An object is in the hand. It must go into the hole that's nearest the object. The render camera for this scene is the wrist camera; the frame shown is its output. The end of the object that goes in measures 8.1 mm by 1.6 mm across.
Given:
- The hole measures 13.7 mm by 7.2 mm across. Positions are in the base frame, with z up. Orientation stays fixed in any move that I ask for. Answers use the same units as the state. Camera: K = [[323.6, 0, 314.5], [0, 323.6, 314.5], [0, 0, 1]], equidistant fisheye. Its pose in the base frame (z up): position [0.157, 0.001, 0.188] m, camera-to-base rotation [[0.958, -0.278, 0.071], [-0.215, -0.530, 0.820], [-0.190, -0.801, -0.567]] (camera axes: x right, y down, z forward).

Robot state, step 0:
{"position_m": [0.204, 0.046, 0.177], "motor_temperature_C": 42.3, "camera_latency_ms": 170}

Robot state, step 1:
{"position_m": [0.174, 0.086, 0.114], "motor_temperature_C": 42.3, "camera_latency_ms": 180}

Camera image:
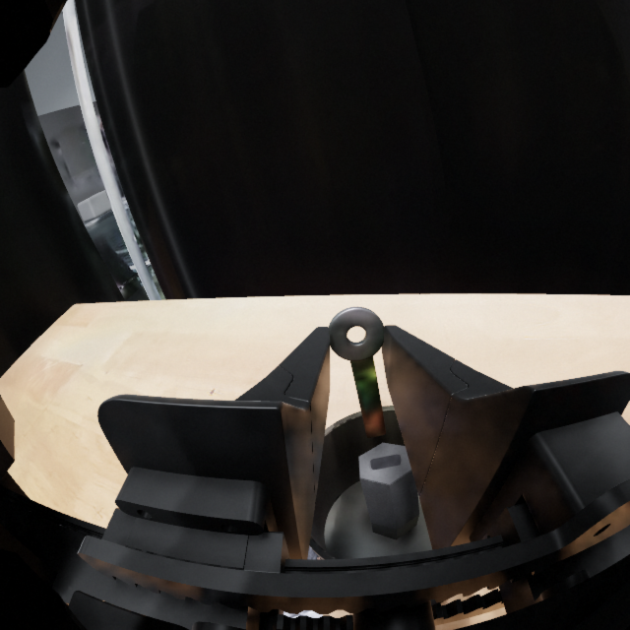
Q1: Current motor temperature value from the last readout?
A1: 42.3 C
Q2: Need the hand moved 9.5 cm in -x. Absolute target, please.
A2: [0.079, 0.086, 0.114]
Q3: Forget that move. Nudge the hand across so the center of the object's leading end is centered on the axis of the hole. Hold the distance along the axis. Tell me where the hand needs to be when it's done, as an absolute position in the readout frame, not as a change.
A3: [0.176, 0.088, 0.113]
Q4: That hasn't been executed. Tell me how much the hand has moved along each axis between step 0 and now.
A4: [-0.030, 0.040, -0.063]
